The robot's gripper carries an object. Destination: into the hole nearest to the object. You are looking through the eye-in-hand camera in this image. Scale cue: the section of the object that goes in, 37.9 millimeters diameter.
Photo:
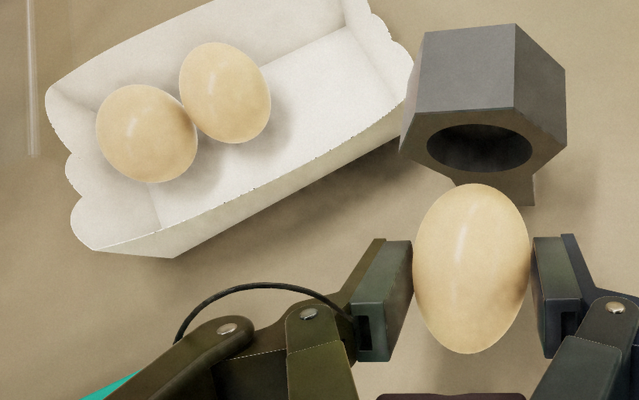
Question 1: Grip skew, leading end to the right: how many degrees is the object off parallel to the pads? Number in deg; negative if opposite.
6
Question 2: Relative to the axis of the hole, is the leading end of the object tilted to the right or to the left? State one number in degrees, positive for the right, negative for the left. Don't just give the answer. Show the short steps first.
Leading end at [477, 185]
50 mm back along its center line: [466, 323]
If it were straight, that would be at [469, 323]
The difference has a component of 3.3 px to the left
At about 2.92 px/mm, that's 3.3 / 2.92 = 1.1 mm
Its tail end leans asin(1.1 / 50) = 1° that way, so its leading end points to the right
Answer: 1
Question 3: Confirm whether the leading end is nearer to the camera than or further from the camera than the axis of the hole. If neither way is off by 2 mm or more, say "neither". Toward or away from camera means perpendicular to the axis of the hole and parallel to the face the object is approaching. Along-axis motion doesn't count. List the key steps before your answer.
Leading end at [477, 185], hole at [479, 150]
Gap along the axis ≈ 14.2 mm
Pushed straight in, it lands at [479, 151]
Its miss has a component of 0.5 px further from the camera
Scale that way ≈ 1.15 px/mm
Offset = 0.5 / 1.15 = 0.4 mm
Answer: neither
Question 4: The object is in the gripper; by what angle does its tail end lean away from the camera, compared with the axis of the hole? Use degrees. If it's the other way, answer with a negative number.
8
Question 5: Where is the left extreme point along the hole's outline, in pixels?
[426, 147]
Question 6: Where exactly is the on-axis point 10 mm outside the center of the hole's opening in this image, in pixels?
[478, 174]
